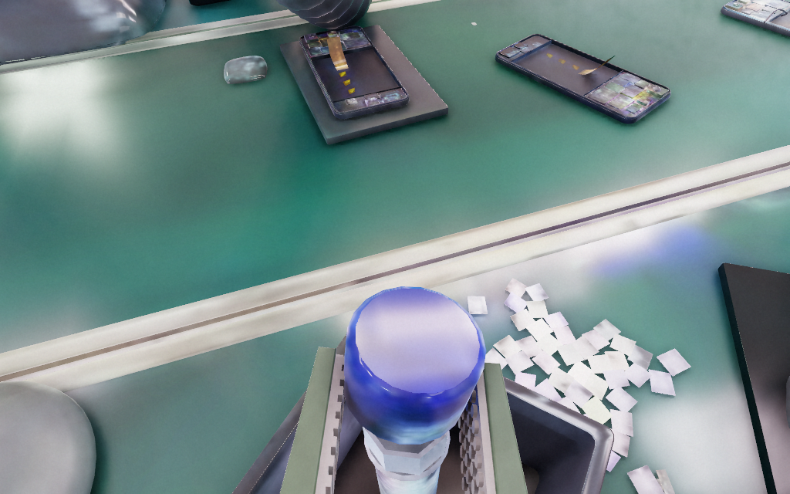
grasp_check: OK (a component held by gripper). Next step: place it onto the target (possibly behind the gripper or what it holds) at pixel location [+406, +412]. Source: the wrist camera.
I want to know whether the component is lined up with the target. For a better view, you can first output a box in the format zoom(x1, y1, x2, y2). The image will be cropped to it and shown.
zoom(310, 240, 560, 490)
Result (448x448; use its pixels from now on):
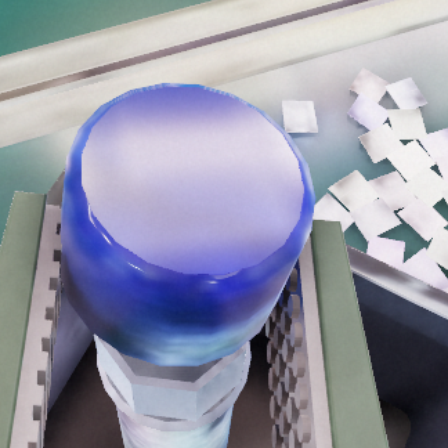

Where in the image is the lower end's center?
(170, 254)

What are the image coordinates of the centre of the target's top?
(172, 309)

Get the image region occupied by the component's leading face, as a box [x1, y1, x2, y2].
[57, 162, 280, 365]

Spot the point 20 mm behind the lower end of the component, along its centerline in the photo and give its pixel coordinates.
(191, 178)

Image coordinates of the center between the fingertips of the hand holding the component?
(170, 261)

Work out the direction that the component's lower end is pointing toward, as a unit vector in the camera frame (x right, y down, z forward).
[-0.13, 0.71, 0.69]

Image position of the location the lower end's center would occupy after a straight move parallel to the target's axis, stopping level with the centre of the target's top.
(171, 319)

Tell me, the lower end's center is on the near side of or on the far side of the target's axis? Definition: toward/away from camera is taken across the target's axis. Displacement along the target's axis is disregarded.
near side

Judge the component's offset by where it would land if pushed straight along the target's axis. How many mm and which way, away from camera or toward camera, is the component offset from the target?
1.9 mm toward the camera.

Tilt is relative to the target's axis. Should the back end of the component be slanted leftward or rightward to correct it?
It should be slanted leftward.

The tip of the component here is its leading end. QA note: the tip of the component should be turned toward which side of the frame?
Right

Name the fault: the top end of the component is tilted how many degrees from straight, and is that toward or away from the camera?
5 degrees away from the camera

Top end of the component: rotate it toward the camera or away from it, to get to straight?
Toward
